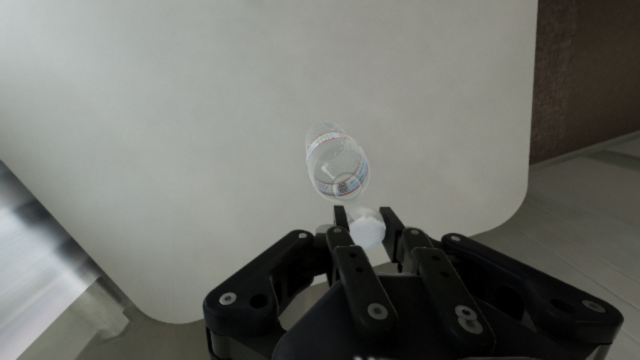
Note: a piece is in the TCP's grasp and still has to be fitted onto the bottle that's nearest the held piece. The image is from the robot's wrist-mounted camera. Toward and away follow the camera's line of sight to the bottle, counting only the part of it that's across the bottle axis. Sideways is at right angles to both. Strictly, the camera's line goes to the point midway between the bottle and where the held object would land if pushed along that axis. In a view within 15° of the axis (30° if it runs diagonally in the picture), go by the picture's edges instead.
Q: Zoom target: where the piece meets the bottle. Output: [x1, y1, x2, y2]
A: [300, 140, 400, 240]
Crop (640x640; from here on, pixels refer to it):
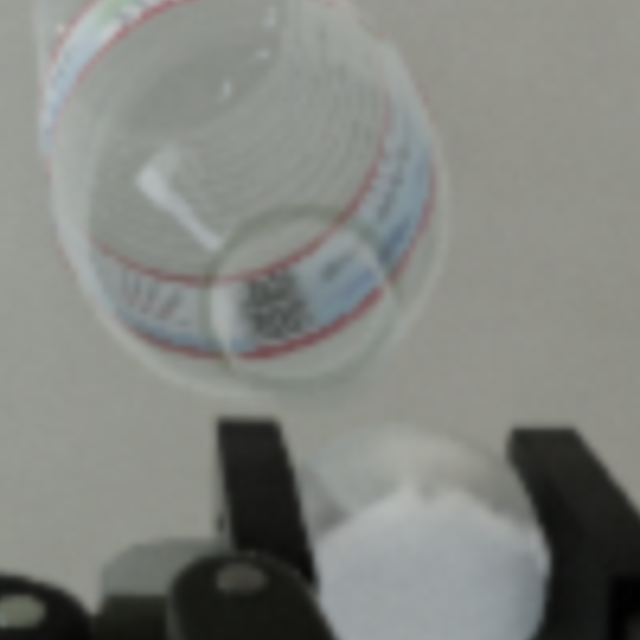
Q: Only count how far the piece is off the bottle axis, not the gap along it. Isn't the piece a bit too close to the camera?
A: No
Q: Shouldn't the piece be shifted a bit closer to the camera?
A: Yes
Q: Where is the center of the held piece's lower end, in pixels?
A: [398, 533]
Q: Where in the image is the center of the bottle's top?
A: [315, 335]
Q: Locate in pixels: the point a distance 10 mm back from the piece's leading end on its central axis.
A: [415, 589]
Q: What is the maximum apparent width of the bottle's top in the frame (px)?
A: 179 px
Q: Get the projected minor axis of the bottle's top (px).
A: 154 px
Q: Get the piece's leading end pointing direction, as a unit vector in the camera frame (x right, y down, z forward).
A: [0.00, -0.40, 0.92]
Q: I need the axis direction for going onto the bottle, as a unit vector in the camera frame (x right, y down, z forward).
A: [-0.09, -0.38, 0.92]
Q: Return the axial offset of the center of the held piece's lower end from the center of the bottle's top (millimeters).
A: 34 mm
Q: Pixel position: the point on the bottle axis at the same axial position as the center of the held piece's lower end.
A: [379, 474]
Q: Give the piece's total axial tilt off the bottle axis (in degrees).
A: 5 degrees
